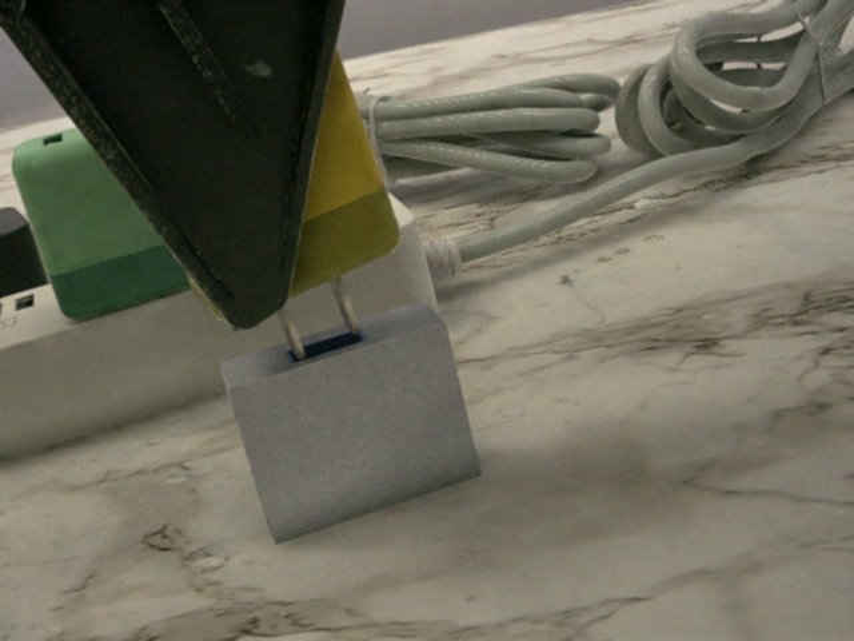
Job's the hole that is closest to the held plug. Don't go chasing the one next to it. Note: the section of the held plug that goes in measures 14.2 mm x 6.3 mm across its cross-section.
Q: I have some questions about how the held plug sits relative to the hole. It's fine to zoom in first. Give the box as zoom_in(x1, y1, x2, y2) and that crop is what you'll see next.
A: zoom_in(250, 210, 440, 400)
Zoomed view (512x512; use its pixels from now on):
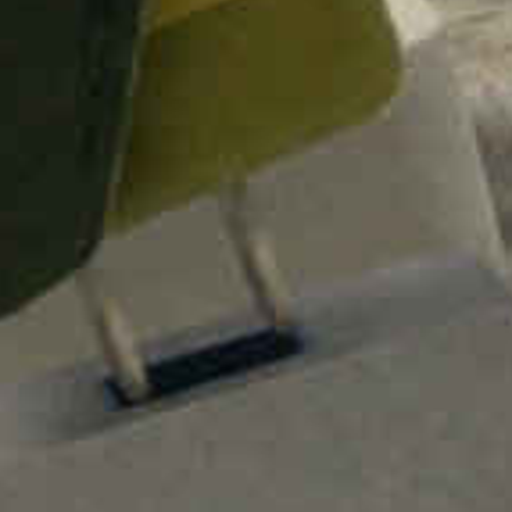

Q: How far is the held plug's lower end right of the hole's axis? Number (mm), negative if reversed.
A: 0

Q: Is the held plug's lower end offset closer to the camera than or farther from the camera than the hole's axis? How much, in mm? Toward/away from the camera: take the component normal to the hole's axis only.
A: closer, 2 mm

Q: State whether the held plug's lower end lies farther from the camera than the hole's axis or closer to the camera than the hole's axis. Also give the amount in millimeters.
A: closer, 2 mm

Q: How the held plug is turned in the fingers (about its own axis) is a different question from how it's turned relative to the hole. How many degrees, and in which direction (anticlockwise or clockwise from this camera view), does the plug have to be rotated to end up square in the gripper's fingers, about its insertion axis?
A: 6°, clockwise

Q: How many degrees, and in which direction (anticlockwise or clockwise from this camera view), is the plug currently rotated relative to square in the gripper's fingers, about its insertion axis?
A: 6°, anticlockwise

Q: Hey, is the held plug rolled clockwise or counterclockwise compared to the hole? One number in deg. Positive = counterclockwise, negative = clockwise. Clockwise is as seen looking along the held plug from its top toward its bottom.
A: 7

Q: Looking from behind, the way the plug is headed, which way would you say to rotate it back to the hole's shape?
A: Clockwise.

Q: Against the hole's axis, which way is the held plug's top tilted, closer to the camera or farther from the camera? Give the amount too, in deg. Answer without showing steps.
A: 0 degrees

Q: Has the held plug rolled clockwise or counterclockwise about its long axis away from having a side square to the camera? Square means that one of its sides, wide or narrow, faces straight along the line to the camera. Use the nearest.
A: counterclockwise

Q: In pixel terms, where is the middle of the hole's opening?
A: (205, 365)

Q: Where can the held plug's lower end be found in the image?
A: (209, 360)

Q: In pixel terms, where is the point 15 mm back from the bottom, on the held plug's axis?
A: (143, 189)

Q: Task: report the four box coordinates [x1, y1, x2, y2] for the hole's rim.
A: [103, 322, 308, 410]

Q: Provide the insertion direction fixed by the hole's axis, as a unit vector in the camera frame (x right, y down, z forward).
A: [0.22, 0.91, 0.35]

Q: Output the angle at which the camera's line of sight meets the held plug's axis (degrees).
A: 69 degrees

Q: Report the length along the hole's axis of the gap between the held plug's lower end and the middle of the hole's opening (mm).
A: 1 mm

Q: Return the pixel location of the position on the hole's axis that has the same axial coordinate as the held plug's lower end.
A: (201, 352)

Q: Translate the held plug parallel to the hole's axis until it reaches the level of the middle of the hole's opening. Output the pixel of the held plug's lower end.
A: (212, 373)

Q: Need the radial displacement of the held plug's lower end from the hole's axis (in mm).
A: 2 mm
